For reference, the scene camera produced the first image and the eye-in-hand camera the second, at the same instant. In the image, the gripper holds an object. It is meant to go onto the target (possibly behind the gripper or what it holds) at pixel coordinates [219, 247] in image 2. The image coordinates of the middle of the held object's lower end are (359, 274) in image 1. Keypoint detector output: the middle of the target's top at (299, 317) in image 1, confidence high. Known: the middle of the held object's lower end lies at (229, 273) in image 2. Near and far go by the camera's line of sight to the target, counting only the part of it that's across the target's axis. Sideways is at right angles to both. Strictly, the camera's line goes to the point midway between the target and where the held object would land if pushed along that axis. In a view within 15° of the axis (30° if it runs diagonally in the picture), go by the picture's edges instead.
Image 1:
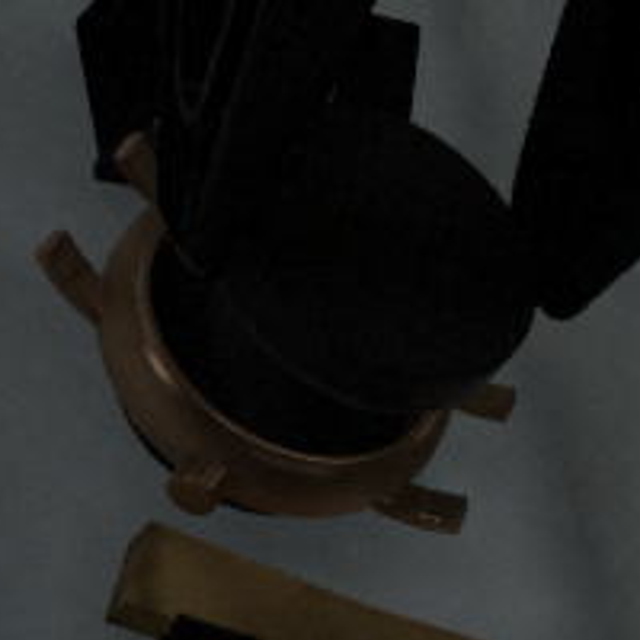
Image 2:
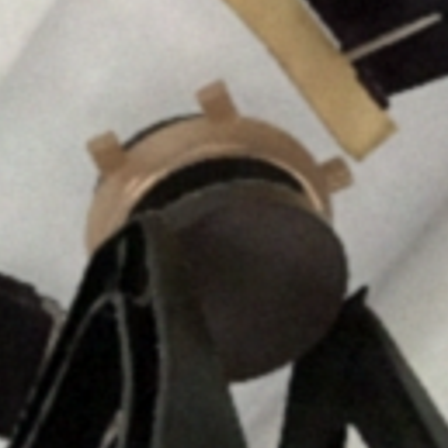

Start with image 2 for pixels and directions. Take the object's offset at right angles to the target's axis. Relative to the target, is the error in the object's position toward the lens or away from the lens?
Toward the lens
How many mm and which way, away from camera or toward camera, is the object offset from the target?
2.3 mm toward the camera.
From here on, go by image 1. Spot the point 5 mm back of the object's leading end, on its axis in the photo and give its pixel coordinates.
(381, 245)
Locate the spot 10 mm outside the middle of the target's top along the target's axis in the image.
(340, 263)
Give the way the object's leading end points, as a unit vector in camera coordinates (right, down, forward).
[-0.41, 0.47, 0.78]
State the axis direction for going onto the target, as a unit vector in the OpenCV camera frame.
[-0.42, 0.46, 0.78]
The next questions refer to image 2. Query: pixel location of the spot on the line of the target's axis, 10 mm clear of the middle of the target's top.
(236, 282)
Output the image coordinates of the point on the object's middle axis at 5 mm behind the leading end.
(238, 292)
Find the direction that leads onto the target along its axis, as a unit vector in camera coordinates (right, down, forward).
[-0.30, -0.53, 0.79]
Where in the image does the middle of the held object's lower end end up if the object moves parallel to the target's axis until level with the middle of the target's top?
(213, 238)
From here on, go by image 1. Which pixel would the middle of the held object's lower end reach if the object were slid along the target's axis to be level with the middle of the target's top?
(318, 328)
